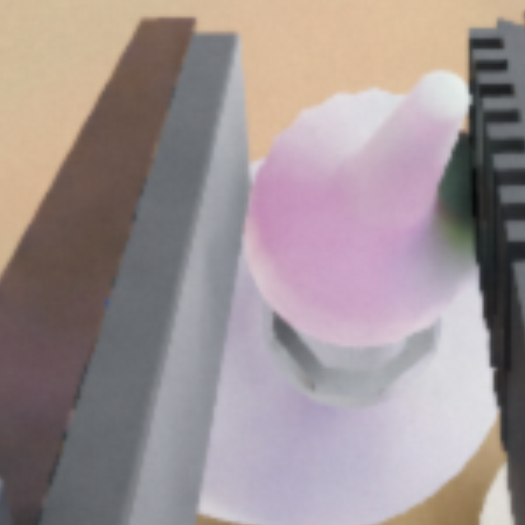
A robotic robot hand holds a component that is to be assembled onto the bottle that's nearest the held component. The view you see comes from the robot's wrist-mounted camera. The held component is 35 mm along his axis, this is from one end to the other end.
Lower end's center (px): [356, 236]
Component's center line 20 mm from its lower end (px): [393, 168]
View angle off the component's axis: 13 deg
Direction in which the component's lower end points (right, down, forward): [-0.14, 0.16, 0.98]
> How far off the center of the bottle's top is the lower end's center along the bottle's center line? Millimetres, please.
Unclear when looking along the axis: about 0 to 6 mm. A look from the side would help.
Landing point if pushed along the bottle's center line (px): [353, 241]
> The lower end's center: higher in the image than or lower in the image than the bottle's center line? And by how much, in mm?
4.9 mm higher
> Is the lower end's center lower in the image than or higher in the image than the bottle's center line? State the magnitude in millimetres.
4.9 mm higher
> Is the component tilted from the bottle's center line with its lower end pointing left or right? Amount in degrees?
2 deg left
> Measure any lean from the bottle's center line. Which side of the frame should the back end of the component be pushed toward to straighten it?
Left
